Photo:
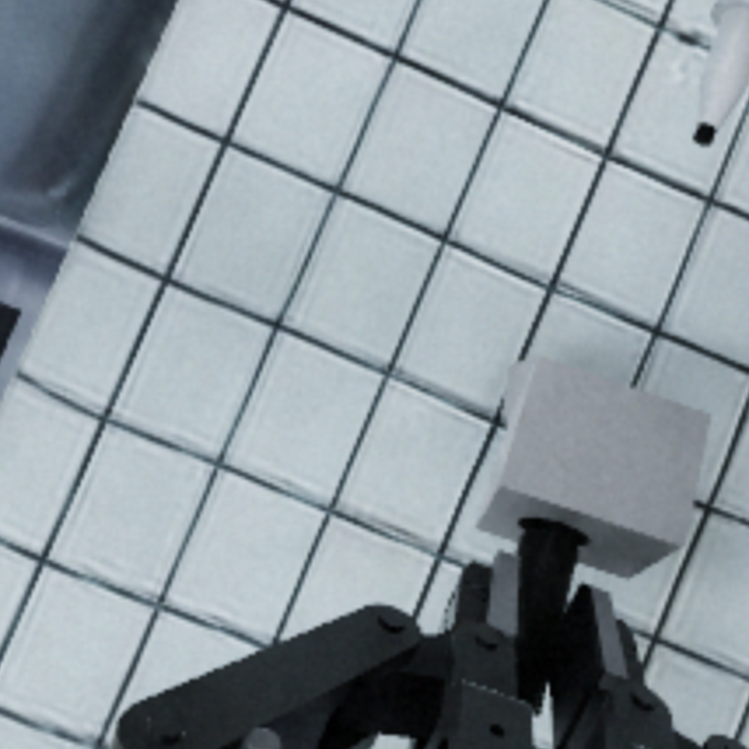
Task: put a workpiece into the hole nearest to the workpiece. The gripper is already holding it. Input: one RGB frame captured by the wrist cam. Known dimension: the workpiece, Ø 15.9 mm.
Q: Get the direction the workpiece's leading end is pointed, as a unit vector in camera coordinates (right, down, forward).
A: [0.27, -0.76, 0.60]

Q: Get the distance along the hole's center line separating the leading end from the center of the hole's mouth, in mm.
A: 1.9 mm

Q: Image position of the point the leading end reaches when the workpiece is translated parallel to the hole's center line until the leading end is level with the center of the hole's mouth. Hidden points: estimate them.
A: [551, 538]

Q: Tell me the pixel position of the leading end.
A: [549, 545]

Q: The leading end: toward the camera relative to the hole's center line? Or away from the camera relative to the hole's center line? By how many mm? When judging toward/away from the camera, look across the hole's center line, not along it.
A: Can't tell exactly from this view: somewhere between 2.0 mm away and 15.0 mm away. A closer look or another angle would help.

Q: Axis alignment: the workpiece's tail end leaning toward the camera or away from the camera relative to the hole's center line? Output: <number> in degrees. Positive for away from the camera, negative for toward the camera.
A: -12

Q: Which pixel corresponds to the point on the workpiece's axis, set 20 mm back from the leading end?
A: [530, 617]

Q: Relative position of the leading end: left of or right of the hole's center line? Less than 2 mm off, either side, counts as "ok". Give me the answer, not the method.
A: ok

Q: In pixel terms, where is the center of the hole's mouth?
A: [553, 532]
